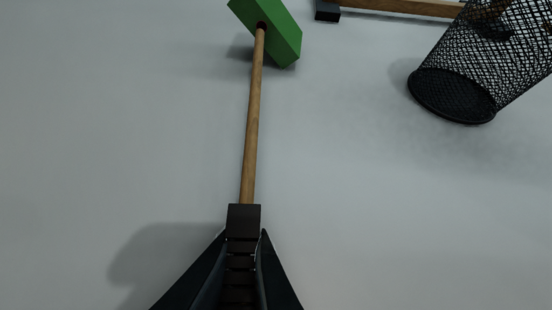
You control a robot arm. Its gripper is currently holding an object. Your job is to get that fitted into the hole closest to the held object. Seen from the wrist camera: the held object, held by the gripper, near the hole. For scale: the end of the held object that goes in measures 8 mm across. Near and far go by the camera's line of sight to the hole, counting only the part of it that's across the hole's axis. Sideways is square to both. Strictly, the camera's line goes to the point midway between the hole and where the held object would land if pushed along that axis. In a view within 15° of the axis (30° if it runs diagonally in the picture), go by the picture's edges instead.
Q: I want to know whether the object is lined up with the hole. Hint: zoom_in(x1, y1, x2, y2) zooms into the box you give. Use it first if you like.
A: zoom_in(220, 0, 320, 100)
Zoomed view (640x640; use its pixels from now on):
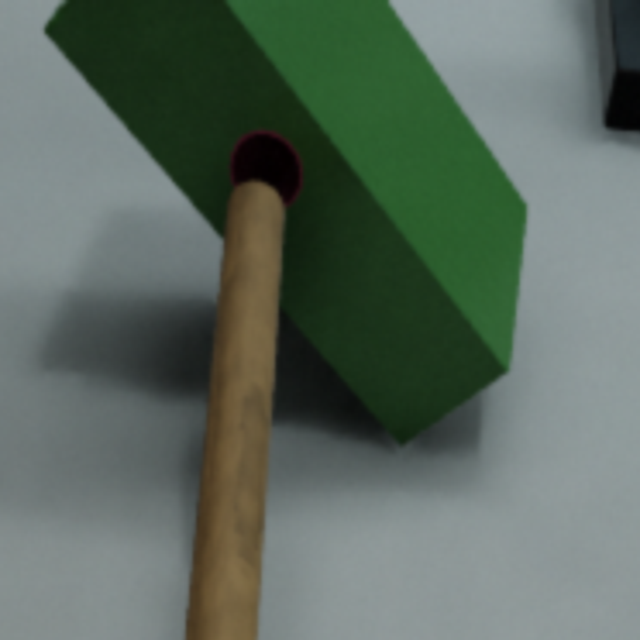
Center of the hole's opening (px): [266, 172]
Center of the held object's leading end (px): [256, 205]
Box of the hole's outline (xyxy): [232, 133, 299, 208]
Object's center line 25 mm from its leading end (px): [247, 319]
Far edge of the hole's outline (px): [254, 204]
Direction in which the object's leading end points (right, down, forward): [0.01, -0.89, 0.46]
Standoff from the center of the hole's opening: 3.5 mm
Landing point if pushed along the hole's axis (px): [260, 193]
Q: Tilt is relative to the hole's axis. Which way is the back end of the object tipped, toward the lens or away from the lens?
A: Away from the lens
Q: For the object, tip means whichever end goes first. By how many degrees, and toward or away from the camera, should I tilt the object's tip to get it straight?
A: 3 degrees, away from the camera.
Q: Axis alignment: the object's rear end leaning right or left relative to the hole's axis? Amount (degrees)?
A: 8 deg right
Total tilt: 9 deg
